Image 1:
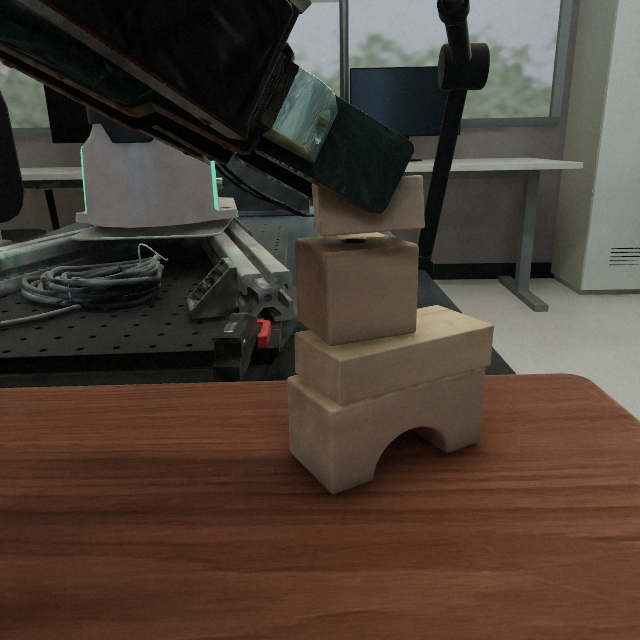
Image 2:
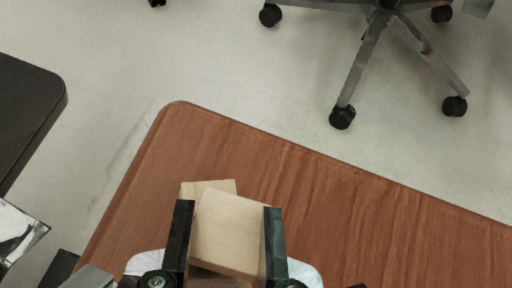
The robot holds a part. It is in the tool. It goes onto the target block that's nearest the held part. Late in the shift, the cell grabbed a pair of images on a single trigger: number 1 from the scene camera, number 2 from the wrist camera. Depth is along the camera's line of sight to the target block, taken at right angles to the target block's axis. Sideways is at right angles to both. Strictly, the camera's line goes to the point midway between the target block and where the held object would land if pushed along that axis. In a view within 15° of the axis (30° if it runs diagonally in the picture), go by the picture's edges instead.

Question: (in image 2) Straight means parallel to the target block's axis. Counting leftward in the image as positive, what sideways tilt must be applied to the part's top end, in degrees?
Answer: -4°

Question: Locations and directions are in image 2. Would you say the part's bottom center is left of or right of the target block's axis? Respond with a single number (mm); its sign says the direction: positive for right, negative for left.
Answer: +7.4

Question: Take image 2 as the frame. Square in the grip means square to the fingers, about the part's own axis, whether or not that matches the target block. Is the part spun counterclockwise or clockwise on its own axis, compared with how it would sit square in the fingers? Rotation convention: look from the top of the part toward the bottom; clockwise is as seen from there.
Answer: clockwise

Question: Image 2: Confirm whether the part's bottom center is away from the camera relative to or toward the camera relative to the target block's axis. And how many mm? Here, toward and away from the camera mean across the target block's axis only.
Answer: away, 3.4 mm

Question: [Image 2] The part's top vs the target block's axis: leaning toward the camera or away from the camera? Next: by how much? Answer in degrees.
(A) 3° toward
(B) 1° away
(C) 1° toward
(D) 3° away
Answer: A

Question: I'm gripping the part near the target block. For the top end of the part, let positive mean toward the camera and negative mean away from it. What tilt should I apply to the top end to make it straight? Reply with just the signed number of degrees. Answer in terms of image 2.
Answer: -3

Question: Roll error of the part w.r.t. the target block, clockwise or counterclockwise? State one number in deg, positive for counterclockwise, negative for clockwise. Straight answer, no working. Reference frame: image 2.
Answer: -17

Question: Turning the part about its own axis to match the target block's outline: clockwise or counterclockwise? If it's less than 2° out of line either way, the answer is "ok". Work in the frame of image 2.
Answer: counterclockwise
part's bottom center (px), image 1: (365, 229)
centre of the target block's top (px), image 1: (354, 240)
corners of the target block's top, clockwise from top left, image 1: (293, 237), (376, 230), (420, 243), (327, 252)
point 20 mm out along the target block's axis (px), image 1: (354, 175)
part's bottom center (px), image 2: (227, 238)
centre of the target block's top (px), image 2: (207, 241)
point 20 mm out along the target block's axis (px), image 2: (212, 227)
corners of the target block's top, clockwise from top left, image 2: (173, 206), (240, 208), (242, 278), (170, 278)
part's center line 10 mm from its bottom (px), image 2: (229, 232)
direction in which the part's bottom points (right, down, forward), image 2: [-0.11, 0.46, 0.88]
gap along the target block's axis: 4.7 mm
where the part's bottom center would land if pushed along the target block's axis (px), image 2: (226, 241)
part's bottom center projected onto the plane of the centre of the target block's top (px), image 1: (365, 244)

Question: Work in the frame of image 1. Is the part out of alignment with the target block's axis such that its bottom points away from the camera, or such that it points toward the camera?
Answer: toward
